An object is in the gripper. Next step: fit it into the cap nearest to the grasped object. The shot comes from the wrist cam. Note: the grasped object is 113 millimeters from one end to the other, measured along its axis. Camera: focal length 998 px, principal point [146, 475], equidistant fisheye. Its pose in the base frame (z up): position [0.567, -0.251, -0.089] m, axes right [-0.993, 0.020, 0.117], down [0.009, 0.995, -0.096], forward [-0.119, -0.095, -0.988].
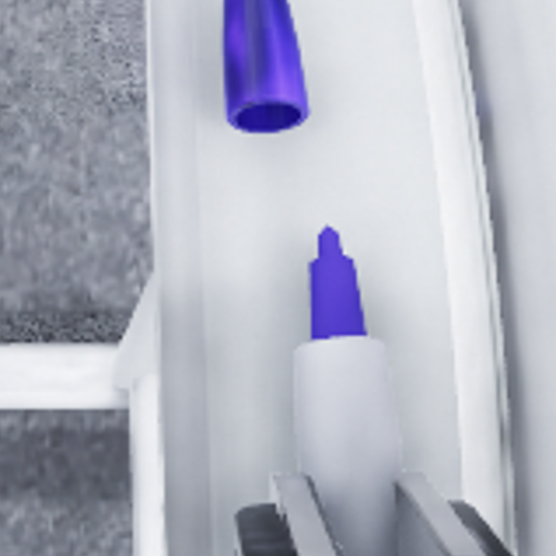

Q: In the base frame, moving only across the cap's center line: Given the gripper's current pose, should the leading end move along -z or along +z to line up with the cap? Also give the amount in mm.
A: 0 mm
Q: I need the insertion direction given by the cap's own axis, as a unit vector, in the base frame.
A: [0.04, -1.00, 0.00]
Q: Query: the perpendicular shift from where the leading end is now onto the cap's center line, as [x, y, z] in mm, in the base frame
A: [8.8, 0.3, 0.1]
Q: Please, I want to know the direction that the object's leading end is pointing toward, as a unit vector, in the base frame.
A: [0.04, -1.00, 0.01]
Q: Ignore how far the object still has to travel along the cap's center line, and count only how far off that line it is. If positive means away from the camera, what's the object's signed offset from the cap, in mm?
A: +3 mm
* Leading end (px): [327, 223]
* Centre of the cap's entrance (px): [268, 117]
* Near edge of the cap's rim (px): [265, 103]
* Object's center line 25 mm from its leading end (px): [341, 362]
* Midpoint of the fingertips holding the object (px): [348, 518]
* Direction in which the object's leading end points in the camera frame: [-0.06, -0.99, 0.08]
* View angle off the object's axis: 72°
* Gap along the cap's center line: 21 mm
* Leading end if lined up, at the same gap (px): [278, 223]
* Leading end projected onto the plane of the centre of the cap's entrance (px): [315, 119]
